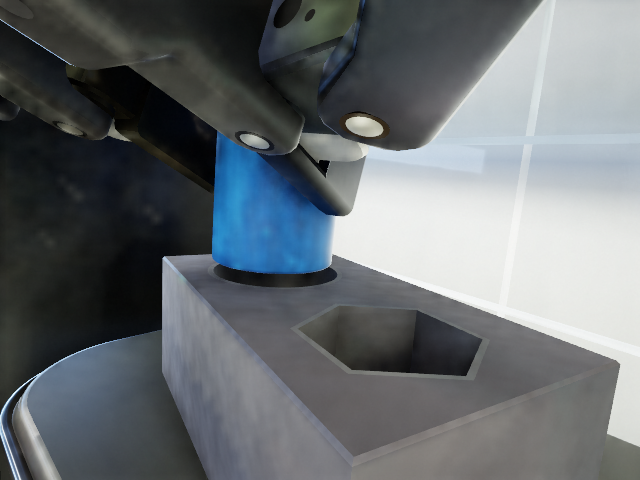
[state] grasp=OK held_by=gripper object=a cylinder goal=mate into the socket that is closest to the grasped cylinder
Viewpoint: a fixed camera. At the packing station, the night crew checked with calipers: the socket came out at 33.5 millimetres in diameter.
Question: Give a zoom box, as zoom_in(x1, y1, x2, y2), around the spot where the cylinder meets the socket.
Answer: zoom_in(130, 140, 390, 400)
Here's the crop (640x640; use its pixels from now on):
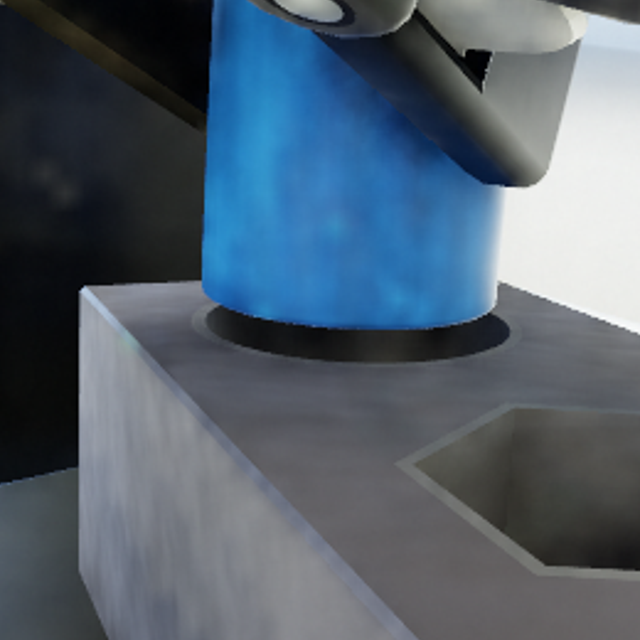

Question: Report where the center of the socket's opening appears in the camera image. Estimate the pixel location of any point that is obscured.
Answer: (360, 321)

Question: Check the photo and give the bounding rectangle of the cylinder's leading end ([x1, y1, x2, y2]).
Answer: [201, 268, 494, 332]

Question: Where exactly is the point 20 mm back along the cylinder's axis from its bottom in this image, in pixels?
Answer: (362, 111)

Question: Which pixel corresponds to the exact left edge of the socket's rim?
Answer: (206, 314)

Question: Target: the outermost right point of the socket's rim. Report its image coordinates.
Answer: (509, 327)

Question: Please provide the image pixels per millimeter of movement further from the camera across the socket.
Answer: 2.2

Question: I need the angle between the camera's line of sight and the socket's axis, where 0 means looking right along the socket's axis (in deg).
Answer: 76 deg

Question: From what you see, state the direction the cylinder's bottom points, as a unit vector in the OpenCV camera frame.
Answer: [-0.08, 0.98, 0.16]

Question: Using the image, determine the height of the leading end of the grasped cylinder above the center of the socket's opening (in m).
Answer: 0.0032 m

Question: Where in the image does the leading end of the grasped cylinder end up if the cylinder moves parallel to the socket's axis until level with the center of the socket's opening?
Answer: (349, 324)

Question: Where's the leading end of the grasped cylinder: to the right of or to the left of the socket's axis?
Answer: left

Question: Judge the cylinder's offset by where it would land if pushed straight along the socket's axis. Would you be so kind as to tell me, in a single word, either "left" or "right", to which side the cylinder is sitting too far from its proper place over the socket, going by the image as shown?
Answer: left

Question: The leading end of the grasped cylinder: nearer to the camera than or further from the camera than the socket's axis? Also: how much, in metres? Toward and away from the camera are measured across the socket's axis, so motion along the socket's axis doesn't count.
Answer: nearer, 0.0017 m
